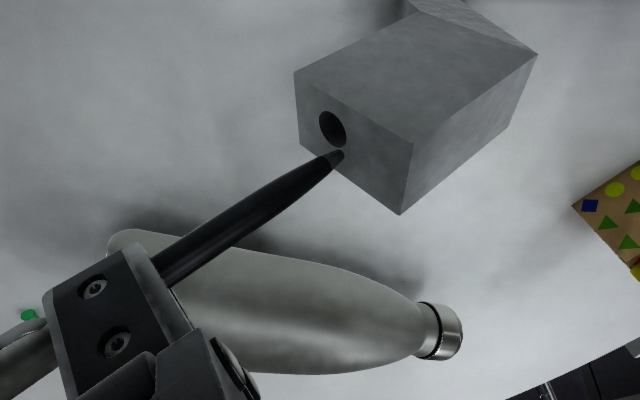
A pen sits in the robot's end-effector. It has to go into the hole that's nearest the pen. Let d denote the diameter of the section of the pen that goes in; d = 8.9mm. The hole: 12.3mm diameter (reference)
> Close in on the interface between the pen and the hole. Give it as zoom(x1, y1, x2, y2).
zoom(240, 70, 410, 240)
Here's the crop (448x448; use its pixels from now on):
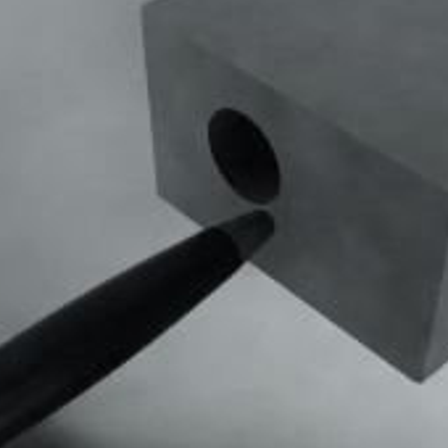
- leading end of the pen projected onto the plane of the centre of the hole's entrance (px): (279, 212)
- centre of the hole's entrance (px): (243, 157)
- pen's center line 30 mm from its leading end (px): (58, 358)
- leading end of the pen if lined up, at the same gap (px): (230, 165)
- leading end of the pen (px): (267, 220)
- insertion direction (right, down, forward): [0.74, -0.52, 0.43]
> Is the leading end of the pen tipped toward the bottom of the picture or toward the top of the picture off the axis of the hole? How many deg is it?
0°
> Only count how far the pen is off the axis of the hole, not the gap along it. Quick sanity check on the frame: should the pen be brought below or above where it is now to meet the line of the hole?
Above
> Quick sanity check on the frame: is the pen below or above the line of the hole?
Below
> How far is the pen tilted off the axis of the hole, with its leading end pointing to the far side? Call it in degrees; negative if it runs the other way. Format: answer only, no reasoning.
-1
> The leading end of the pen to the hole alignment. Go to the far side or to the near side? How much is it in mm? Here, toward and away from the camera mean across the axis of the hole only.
far side, 1 mm
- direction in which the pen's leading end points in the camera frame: [0.74, -0.52, 0.42]
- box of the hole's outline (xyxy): [207, 108, 280, 204]
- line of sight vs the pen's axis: 59°
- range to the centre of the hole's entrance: 12.0 cm
